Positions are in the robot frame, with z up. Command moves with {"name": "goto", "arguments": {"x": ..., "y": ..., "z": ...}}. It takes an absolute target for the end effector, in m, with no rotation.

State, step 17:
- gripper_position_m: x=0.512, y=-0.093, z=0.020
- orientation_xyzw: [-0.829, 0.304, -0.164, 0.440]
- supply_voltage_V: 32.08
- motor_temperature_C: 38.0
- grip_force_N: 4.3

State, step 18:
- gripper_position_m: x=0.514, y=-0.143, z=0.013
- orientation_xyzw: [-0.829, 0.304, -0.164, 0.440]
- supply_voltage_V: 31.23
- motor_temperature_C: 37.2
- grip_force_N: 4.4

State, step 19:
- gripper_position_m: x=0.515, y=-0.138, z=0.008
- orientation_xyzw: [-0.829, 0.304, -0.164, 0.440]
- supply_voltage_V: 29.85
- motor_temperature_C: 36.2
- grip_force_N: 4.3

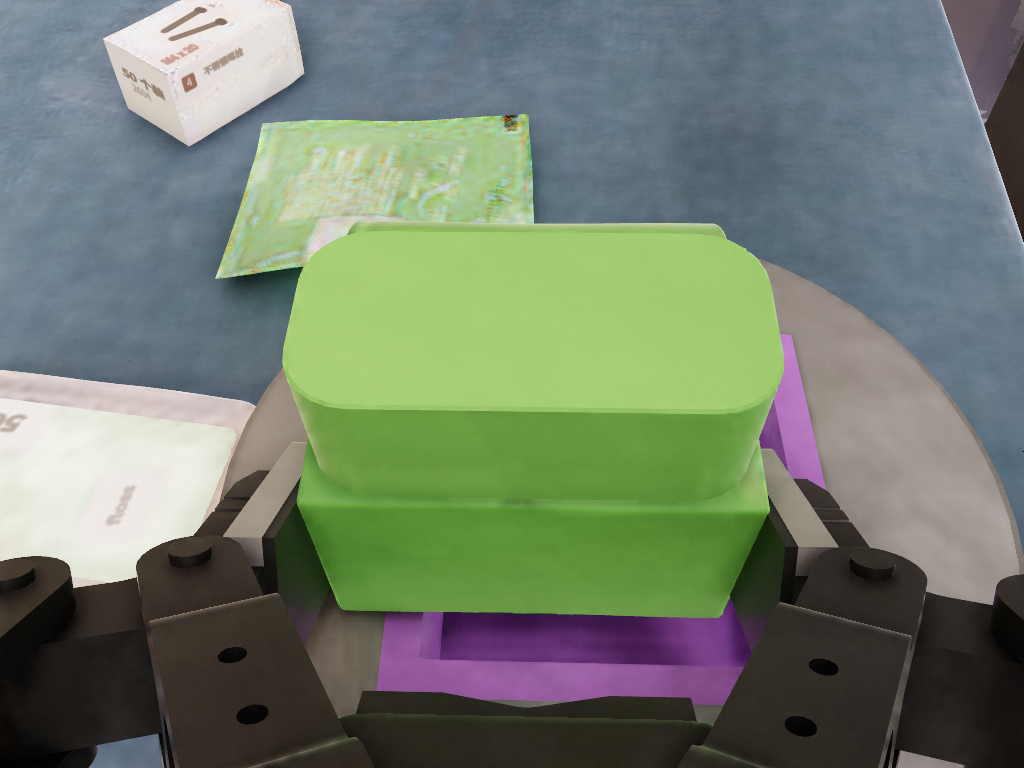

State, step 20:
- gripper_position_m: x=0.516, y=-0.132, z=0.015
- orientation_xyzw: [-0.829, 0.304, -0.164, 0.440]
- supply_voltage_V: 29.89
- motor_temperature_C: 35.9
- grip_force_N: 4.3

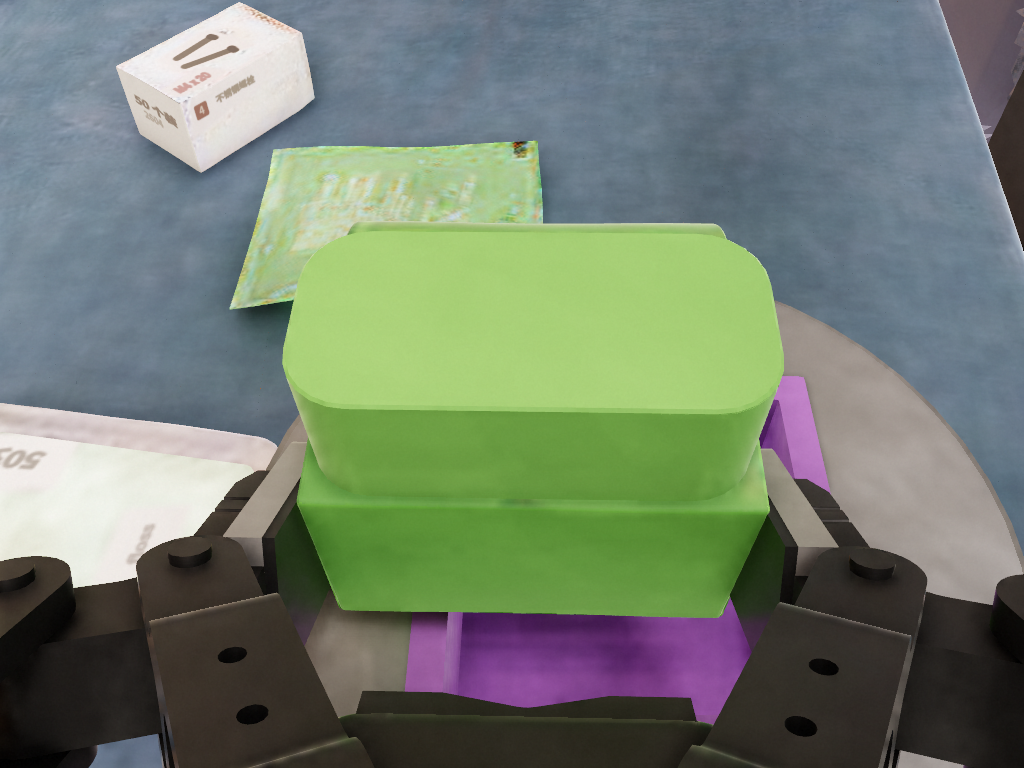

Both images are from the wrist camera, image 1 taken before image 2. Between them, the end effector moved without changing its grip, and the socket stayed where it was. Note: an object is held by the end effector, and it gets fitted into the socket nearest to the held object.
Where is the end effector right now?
x=0.516, y=-0.132, z=0.015
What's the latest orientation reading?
[-0.829, 0.304, -0.164, 0.440]
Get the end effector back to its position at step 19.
{"name": "goto", "arguments": {"x": 0.515, "y": -0.138, "z": 0.008}}
